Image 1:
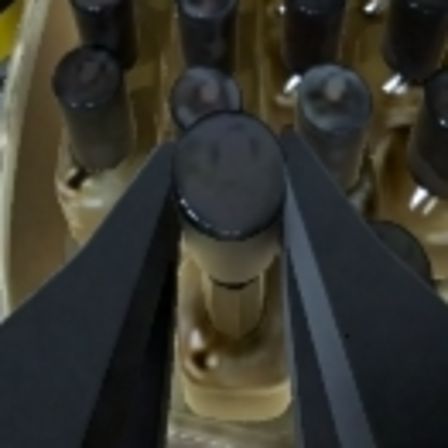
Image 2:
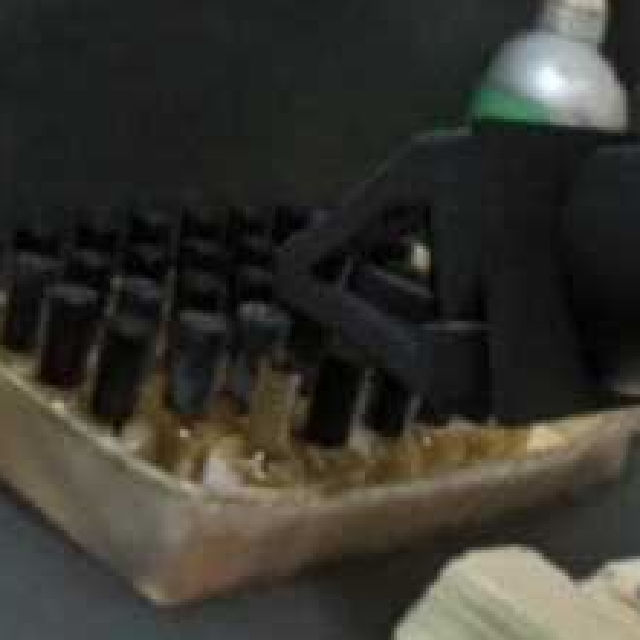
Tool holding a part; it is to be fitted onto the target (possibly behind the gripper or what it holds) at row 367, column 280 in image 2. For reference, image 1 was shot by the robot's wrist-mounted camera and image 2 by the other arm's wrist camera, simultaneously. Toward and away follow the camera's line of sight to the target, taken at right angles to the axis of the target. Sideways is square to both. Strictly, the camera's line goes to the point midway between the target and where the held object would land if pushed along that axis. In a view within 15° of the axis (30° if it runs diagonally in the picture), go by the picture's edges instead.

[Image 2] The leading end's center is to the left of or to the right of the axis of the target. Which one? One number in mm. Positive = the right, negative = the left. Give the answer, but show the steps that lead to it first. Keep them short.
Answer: Leading end at (301, 311), target at (280, 367)
Gap along the axis ≈ 18.9 mm
Pushed straight on, it lands at (287, 371)
Its miss has a component of 7.6 px to the right
Scale that way ≈ 3.48 px/mm
Offset = 7.6 / 3.48 = 2.2 mm
Answer: 2.2
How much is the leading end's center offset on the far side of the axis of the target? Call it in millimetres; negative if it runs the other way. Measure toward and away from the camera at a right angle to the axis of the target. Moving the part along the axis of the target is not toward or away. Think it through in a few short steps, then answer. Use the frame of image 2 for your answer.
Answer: Image 2: leading end at (301, 311), target at (280, 367)
Image 1: leading end at (232, 225), target at (232, 252)
Let g be the gap along the axis, d the offset away from image 2's camera, and s the offset to the right in image 2
s ≈ 2.2 mm
In image 2 it looks 17.1 mm out along the axis: 0.93 g + 0.36 d = 17.1
In image 1 it looks 0.1 mm across the axis (right is positive): 0.81 d + 0.58 s = 0.1
Solving: g = 18.9 mm, d = -1.5 mm
Answer: -1.5
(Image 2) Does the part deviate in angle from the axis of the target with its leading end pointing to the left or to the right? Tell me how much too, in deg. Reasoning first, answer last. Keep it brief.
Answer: Leading end at (301, 311)
10 mm back along its center line: (312, 281)
If it were straight, that would be at (309, 279)
The difference has a component of 4.2 px to the right
At about 3.61 px/mm, that's 4.2 / 3.61 = 1.2 mm
Its upper end leans asin(1.2 / 10) = 7° that way, so its leading end points to the left
Answer: 7 deg left
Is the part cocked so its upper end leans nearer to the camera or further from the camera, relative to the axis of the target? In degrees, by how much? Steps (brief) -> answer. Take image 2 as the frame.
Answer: If it were straight, the part would be seen about 71° from end-on
It's seen about 66° from end-on
Its upper end leans 71 - 66 = 5° nearer to the camera, so its leading end points further from the camera
Answer: 5 deg nearer
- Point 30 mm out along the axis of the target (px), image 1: (229, 176)
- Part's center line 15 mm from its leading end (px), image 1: (230, 199)
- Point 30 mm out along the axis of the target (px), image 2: (302, 272)
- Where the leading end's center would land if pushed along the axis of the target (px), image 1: (233, 269)
